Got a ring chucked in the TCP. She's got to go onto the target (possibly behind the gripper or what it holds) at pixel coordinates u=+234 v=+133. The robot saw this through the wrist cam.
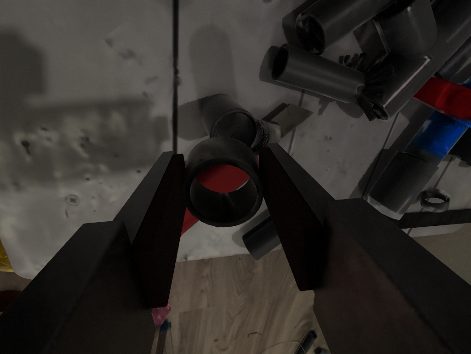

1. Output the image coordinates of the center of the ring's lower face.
(222, 167)

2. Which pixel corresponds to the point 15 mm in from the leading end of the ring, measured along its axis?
(224, 189)

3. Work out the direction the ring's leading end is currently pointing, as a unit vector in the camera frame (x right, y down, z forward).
[-0.08, -0.50, 0.86]

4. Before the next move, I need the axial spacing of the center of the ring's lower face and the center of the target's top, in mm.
36.7 mm

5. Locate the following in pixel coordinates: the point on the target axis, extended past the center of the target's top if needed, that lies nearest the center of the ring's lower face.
(258, 163)

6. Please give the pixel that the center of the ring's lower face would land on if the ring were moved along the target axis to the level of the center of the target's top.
(207, 135)

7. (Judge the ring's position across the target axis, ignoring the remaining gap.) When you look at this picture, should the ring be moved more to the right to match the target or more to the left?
right

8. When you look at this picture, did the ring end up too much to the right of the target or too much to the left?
left

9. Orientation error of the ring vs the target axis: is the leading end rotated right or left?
right

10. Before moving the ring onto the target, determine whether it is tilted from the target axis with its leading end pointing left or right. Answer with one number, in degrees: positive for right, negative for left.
10
